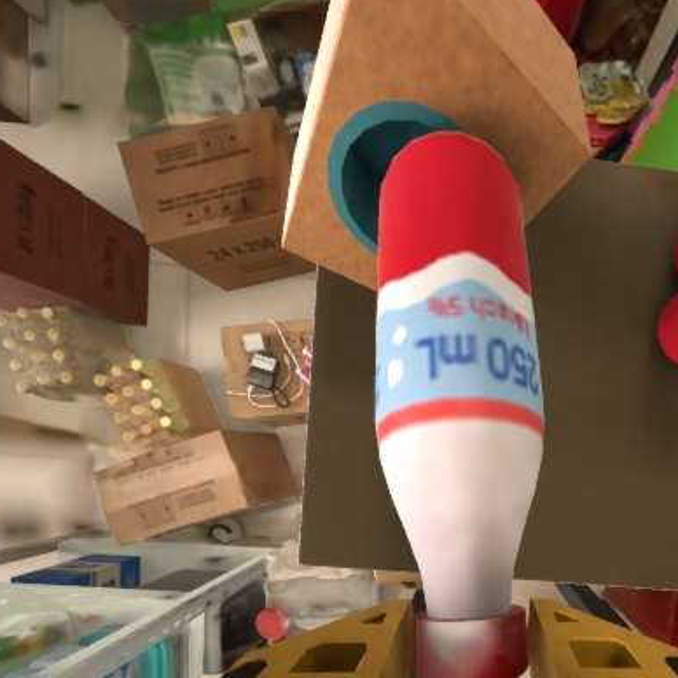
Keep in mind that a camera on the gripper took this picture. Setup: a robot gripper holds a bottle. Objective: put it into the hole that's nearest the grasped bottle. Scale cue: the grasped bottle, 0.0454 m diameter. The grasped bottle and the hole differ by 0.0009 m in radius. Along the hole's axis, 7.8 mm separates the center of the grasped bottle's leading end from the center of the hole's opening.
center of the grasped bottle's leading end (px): [451, 206]
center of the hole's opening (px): [414, 203]
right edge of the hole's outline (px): [481, 210]
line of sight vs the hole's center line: 37 degrees
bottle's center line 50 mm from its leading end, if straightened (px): [454, 335]
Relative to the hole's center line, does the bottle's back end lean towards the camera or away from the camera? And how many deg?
away, 1 degree
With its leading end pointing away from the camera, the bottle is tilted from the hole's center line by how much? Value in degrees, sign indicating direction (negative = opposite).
-1
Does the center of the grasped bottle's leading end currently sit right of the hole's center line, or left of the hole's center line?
right
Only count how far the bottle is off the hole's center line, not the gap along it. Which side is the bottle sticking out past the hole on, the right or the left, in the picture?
right
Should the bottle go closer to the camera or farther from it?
Farther
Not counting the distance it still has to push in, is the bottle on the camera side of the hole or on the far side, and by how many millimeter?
On the camera side, 6.2 mm.
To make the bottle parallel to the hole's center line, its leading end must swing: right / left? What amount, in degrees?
right, 1 degree
